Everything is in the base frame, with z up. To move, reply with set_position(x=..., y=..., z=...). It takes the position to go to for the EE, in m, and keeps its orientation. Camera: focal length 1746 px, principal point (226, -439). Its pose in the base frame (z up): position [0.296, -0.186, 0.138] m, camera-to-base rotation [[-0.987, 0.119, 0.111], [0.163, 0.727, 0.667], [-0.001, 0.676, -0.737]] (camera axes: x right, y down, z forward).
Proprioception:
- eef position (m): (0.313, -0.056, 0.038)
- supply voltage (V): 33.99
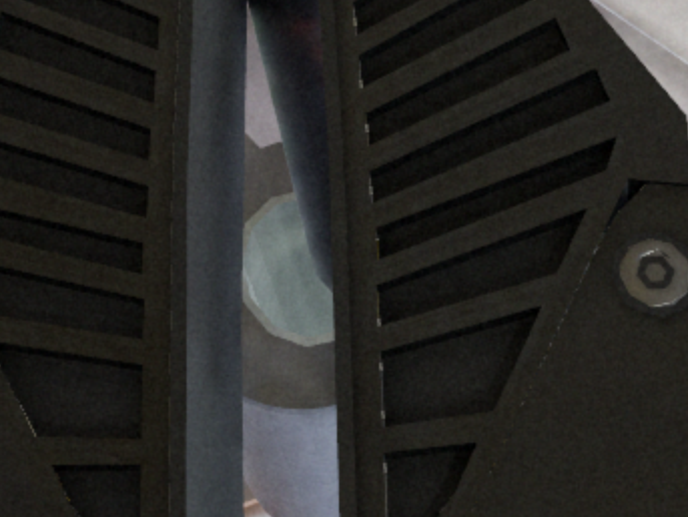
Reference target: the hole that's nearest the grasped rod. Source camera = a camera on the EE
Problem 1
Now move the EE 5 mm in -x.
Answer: set_position(x=0.308, y=-0.056, z=0.038)
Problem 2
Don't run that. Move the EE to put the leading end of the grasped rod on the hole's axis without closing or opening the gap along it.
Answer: set_position(x=0.319, y=-0.056, z=0.037)
